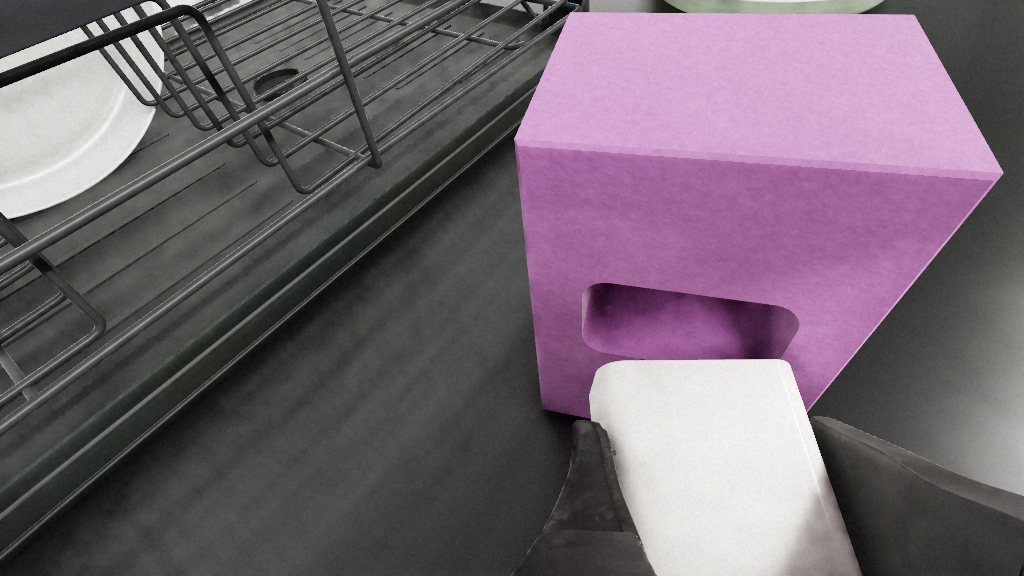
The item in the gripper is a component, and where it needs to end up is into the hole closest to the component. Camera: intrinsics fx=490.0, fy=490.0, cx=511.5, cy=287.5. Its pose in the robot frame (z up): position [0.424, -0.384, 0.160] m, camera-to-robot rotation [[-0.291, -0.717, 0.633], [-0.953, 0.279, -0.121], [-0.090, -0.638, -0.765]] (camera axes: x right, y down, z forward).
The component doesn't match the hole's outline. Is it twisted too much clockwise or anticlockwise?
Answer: clockwise
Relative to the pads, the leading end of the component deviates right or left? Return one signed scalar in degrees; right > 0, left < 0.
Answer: 0
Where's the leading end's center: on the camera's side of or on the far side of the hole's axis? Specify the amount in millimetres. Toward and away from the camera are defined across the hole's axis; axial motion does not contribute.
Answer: 12.1 mm to the far side
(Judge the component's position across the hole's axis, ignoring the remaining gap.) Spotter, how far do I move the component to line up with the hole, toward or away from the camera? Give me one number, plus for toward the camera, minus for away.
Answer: +12.1 mm
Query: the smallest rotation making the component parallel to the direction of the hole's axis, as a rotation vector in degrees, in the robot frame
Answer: [3, 6, -14]
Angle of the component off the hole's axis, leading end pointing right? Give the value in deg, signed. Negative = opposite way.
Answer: -13
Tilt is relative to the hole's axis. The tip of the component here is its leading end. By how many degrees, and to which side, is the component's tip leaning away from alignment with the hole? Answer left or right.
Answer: 13 degrees, left
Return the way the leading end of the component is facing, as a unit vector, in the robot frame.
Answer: [0.95, -0.30, 0.11]
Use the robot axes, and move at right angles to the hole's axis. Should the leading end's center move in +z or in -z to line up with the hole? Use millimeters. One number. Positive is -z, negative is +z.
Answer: -11.8
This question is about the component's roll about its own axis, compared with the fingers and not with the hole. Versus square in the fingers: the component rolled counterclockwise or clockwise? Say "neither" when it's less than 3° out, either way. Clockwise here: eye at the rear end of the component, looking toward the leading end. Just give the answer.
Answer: neither
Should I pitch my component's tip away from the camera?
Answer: Yes.
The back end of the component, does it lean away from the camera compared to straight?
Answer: Yes
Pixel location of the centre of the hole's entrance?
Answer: [679, 332]
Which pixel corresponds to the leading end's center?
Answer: [683, 382]
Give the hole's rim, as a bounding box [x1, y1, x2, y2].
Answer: [581, 282, 797, 375]
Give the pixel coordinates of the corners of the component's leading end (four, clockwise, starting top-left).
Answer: [599, 359], [800, 358], [752, 401], [586, 402]
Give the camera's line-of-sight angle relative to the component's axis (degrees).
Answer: 69
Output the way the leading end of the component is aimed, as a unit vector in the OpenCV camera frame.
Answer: [0.00, -0.84, 0.55]
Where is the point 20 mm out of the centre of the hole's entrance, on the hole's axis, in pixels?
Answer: [675, 406]
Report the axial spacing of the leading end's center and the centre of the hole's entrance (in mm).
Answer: 6.7
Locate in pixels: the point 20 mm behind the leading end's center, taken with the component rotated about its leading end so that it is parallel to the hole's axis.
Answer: [679, 459]
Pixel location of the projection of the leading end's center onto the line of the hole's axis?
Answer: [678, 355]
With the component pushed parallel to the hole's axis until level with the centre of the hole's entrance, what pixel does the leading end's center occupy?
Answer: [684, 359]
